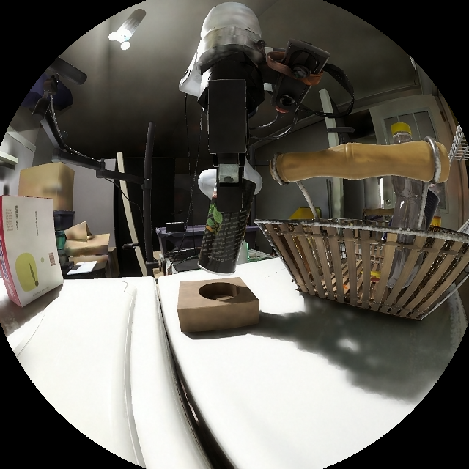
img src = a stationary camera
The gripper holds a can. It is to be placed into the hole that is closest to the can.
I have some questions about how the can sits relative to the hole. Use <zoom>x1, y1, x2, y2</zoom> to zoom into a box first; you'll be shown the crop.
<zoom>160, 190, 300, 330</zoom>
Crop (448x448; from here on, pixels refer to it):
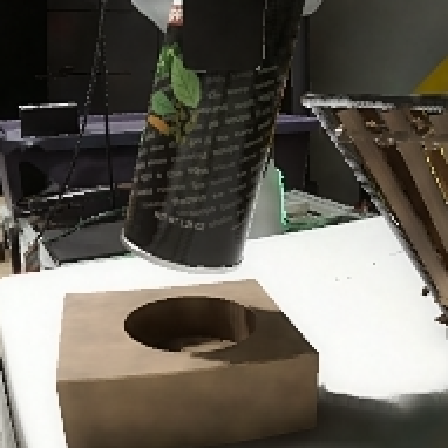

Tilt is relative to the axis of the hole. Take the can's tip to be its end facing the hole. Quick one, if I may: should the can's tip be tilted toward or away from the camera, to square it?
Toward

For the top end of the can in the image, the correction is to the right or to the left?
left

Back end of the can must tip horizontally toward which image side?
Left

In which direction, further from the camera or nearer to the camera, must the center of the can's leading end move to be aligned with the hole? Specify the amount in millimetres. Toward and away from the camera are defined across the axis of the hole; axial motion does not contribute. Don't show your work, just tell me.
nearer, 2.7 mm
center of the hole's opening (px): (190, 321)
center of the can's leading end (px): (181, 249)
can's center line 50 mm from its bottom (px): (215, 98)
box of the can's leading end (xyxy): [120, 227, 241, 275]
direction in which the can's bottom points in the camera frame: [-0.23, 0.96, 0.12]
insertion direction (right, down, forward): [0.01, 0.99, 0.12]
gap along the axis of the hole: 24.6 mm
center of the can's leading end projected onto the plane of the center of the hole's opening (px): (184, 318)
